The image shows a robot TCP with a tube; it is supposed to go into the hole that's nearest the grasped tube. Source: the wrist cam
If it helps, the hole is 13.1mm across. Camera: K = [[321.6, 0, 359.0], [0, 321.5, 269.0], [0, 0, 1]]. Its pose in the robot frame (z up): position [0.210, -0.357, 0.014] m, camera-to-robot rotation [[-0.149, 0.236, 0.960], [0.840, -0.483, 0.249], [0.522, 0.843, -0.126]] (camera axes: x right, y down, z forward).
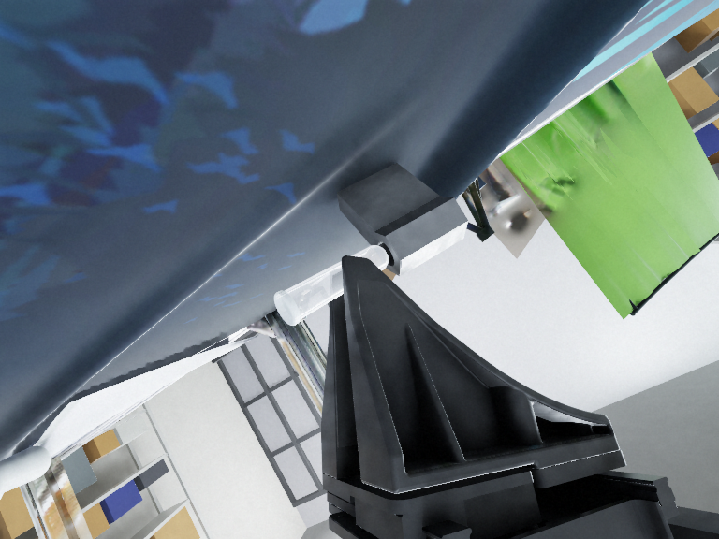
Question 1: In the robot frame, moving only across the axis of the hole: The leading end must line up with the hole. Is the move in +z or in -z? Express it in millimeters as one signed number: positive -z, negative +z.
-0.4
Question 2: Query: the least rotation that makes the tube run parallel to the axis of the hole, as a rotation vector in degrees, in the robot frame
[2, 0, 19]
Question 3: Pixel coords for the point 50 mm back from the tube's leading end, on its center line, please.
(292, 304)
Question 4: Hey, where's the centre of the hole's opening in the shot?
(386, 253)
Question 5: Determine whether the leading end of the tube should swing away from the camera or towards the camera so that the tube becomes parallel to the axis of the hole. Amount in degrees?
towards, 19°
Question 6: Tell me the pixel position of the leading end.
(383, 254)
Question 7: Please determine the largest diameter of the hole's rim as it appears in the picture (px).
28 px
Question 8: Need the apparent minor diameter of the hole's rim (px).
10 px
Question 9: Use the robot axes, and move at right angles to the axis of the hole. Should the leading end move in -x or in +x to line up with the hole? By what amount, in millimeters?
+x, 0.2 mm
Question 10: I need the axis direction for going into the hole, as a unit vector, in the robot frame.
[0.00, 1.00, 0.00]
